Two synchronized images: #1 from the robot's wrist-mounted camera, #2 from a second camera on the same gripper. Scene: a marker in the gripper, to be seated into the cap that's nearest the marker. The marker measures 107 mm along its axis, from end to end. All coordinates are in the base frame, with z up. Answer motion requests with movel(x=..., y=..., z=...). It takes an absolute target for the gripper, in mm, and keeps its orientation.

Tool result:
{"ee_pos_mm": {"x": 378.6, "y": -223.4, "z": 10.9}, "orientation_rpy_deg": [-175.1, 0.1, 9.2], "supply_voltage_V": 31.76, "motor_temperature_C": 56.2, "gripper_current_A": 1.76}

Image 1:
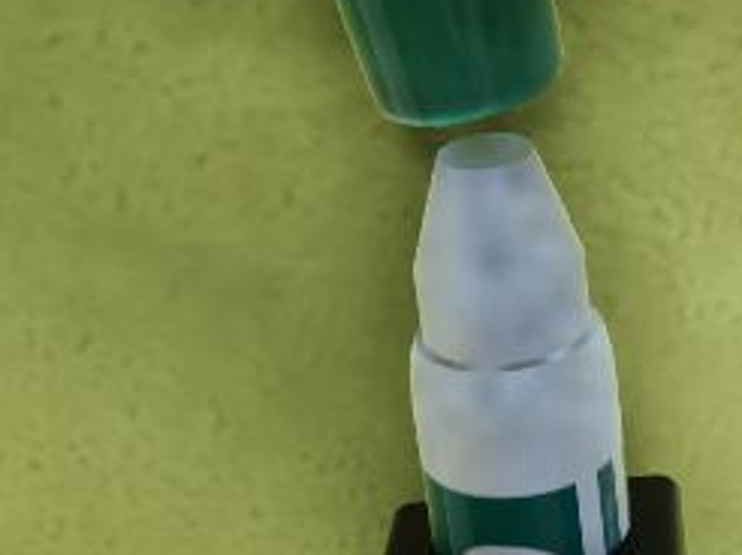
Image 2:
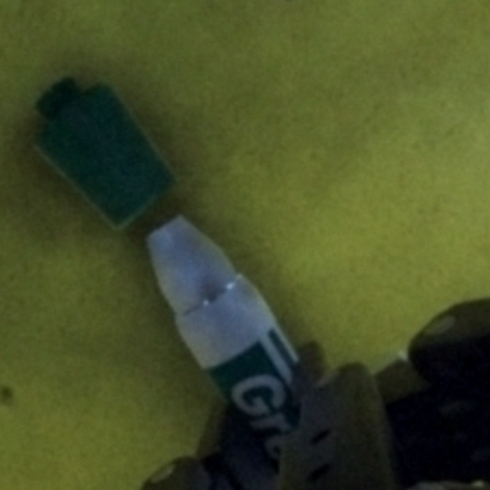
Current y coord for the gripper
-223.4
